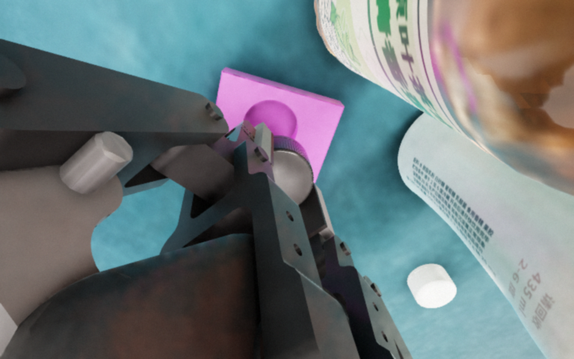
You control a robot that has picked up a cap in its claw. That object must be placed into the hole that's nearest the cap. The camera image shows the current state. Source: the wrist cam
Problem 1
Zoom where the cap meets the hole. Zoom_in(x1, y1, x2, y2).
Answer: zoom_in(190, 60, 340, 210)
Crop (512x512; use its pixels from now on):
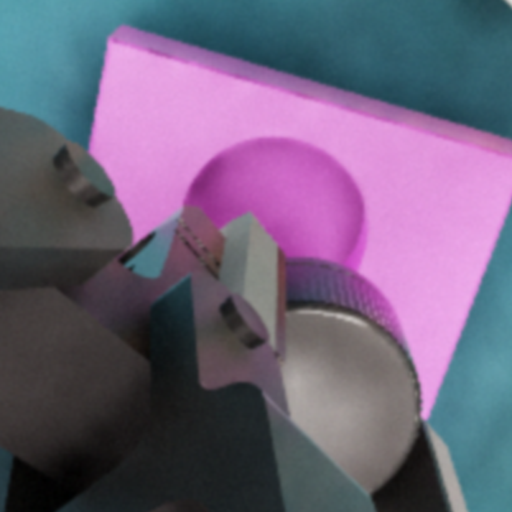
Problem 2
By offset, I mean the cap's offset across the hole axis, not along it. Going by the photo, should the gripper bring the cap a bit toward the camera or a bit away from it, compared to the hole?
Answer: A bit toward the camera, 6.3 mm.
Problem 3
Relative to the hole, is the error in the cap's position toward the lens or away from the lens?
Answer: Away from the lens
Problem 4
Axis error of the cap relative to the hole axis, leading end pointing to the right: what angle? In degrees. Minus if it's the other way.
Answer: -1.6
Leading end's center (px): x=298, y=360
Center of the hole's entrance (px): x=274, y=230
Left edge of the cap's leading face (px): x=188, y=361
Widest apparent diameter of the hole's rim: 188 px
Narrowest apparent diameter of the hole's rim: 179 px
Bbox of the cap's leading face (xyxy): [188, 256, 405, 455]
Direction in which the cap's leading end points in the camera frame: [-0.07, -0.45, 0.89]
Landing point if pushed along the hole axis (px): x=295, y=266
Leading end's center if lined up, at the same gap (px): x=272, y=318
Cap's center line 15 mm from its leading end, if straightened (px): x=299, y=413
